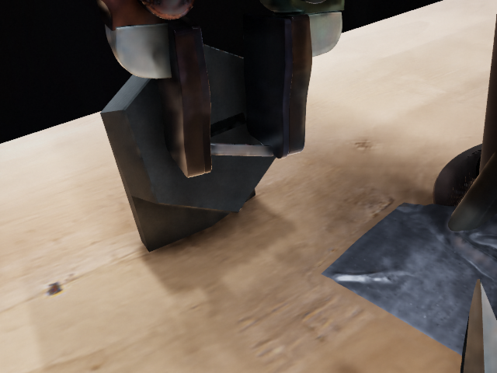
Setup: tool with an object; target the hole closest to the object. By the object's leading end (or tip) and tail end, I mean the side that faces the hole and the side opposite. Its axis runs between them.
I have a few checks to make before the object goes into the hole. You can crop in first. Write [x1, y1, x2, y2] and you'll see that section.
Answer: [160, 70, 300, 210]
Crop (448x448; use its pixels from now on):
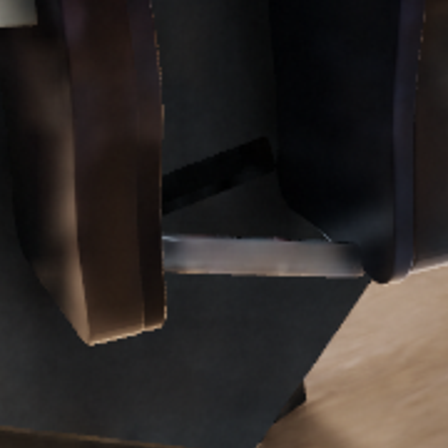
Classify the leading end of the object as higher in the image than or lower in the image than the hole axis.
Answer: lower
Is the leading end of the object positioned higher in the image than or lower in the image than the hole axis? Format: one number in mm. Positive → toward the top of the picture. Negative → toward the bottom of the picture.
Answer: -5.3
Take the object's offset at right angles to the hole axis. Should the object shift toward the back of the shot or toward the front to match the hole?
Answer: Toward the back
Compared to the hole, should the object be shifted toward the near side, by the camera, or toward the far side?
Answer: Toward the far side, 1.3 mm.
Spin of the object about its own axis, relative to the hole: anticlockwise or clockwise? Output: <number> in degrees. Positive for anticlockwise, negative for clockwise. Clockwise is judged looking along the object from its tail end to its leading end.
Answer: -22
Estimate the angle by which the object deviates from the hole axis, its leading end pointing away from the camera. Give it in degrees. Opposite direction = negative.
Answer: -1
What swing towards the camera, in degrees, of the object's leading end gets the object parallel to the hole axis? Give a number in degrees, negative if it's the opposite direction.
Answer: -1
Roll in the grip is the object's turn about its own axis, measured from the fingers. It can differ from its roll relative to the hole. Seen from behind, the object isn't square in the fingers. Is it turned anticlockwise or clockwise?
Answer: clockwise
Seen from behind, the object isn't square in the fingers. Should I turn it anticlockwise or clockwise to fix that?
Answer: anticlockwise
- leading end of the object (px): (210, 251)
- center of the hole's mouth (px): (169, 192)
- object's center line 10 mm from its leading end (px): (272, 257)
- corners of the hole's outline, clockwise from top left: (52, 217), (267, 134), (277, 169), (65, 254)
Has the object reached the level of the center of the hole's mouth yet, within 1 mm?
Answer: no
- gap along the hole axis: 9.8 mm
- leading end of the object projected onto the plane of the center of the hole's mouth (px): (157, 249)
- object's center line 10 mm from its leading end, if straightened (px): (271, 254)
